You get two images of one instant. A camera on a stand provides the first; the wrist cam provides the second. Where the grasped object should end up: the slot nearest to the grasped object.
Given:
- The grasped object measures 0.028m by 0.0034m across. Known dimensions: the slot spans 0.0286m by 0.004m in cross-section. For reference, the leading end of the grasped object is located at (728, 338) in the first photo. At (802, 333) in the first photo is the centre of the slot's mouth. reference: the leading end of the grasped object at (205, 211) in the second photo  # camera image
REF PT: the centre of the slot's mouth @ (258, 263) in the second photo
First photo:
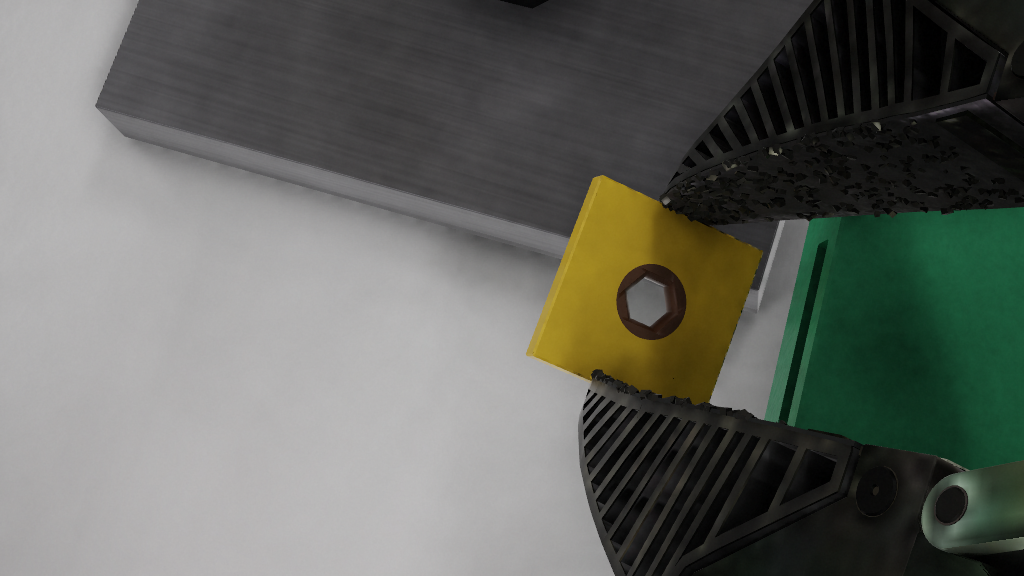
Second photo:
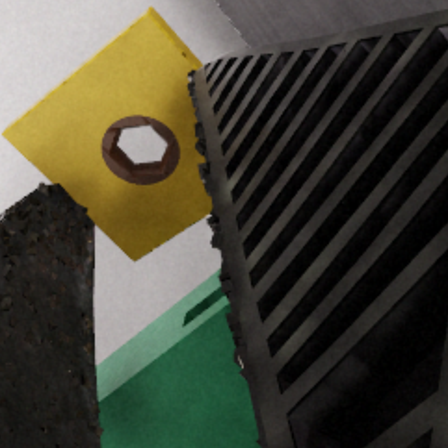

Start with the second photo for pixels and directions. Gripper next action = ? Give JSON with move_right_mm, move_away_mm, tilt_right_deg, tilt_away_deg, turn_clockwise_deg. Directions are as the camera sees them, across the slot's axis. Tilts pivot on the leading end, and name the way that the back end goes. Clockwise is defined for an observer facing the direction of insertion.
{"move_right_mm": 0.2, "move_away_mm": -6.8, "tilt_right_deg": -1, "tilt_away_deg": 10, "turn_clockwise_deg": -6}

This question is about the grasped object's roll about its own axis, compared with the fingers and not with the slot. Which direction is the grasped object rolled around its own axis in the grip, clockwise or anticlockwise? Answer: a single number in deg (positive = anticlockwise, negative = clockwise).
-1.5
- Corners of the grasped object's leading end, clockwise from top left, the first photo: (754, 252), (764, 251), (700, 427), (690, 426)
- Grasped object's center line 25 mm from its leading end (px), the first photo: (581, 272)
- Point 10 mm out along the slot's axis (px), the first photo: (738, 313)
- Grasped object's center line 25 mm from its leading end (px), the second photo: (88, 88)
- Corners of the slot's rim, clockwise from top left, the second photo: (185, 313), (338, 195), (340, 206), (182, 328)
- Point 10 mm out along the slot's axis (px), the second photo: (208, 212)
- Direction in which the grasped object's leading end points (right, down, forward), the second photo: [0.65, 0.69, 0.31]
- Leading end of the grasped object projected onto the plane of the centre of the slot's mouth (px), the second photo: (246, 253)
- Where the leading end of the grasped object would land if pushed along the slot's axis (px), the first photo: (783, 355)

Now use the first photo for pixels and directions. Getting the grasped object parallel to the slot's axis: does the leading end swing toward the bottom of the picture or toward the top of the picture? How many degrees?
Up, 6.4°

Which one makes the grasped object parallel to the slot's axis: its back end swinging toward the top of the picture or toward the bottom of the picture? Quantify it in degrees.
Down, 6.4°

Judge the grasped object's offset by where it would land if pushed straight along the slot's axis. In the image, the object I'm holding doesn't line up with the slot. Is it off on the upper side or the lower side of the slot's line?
lower

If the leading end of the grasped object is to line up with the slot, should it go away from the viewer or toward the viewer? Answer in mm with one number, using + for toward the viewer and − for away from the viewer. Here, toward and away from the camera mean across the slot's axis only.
6

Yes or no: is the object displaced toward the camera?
No
